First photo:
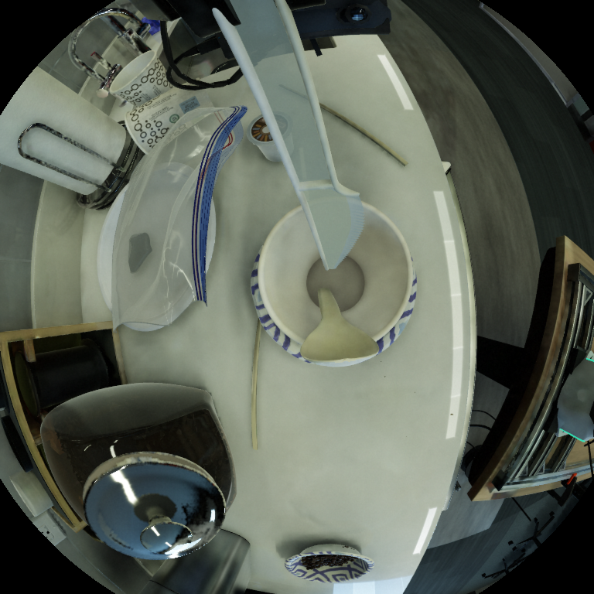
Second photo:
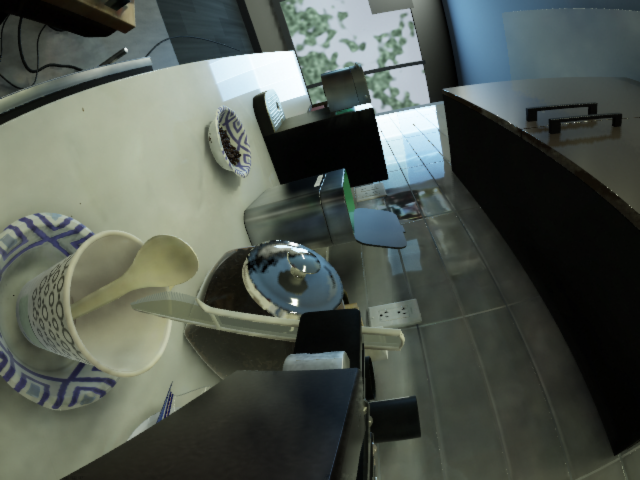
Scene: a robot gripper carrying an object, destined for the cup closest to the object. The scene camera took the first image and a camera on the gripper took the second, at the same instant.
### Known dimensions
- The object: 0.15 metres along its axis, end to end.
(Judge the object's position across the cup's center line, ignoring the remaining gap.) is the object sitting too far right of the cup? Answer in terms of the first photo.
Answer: no
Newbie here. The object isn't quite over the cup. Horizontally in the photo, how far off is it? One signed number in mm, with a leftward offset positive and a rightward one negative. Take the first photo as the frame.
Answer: +1.7 mm
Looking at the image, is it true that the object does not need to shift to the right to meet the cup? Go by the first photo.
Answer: No
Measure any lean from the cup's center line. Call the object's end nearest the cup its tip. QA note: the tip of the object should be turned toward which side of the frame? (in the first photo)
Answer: Left
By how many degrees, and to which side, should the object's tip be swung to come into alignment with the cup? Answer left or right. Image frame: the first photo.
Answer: 5 degrees, left
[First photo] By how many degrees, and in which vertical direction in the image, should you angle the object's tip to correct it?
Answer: 13° up
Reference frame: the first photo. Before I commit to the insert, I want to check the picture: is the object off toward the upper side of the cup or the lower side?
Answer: It's off toward the upper side in the picture.
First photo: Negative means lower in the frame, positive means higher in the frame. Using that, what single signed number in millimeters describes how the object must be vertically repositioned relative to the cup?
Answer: -0.9 mm
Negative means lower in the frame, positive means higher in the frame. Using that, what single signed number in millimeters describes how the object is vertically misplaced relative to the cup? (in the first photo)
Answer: +0.9 mm
